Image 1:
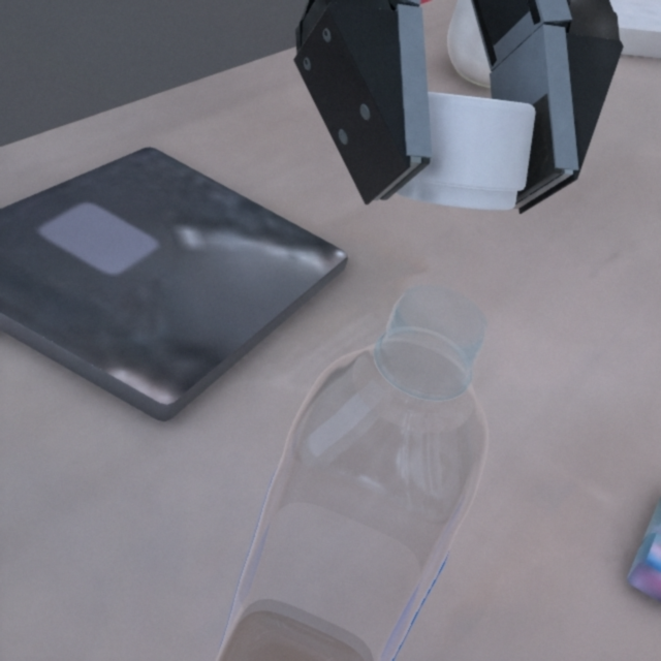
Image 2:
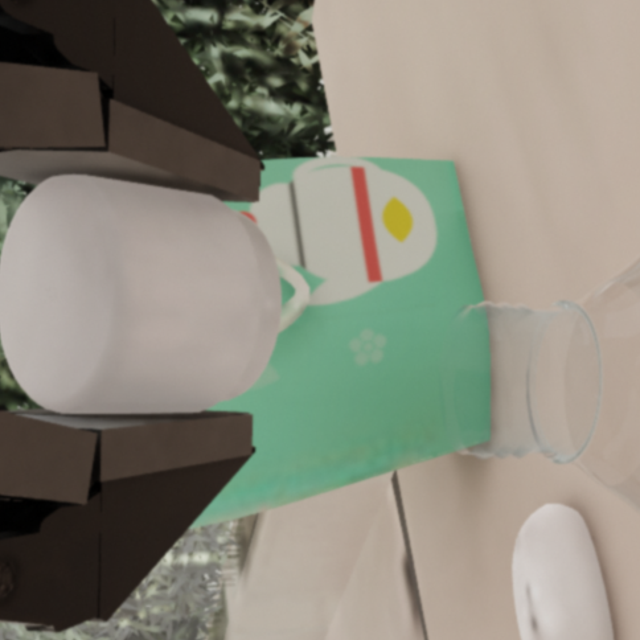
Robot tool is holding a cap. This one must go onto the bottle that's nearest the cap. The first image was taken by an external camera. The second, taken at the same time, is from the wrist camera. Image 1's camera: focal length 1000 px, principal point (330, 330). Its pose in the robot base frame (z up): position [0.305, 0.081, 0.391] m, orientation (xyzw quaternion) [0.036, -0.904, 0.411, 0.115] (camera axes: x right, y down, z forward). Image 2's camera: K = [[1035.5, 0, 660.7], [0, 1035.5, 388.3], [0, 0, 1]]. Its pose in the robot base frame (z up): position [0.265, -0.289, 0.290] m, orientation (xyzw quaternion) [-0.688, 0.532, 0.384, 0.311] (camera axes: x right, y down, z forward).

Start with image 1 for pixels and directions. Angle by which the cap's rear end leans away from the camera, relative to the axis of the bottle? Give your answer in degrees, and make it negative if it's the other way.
+23
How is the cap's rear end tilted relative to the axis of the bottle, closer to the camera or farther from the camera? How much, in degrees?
23° farther
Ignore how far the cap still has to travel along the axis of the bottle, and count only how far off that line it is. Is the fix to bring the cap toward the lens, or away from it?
Away from the lens, 6.3 mm.
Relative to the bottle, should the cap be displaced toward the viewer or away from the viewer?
Away from the viewer
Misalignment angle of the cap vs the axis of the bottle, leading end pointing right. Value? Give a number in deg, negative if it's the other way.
+14
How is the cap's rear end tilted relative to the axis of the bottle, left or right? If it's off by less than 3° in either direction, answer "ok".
left
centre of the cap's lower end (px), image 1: (454, 199)
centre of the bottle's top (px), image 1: (440, 320)
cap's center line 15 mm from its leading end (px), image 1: (463, 137)
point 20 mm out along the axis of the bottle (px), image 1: (464, 263)
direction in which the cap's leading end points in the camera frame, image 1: [-0.11, 0.96, 0.25]
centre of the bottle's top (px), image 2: (475, 380)
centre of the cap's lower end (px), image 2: (220, 305)
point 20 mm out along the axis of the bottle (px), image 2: (356, 377)
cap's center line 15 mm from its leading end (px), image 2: (123, 297)
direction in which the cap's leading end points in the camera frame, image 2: [0.54, 0.00, 0.84]
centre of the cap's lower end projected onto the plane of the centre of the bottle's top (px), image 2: (475, 319)
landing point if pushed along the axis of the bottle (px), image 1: (407, 322)
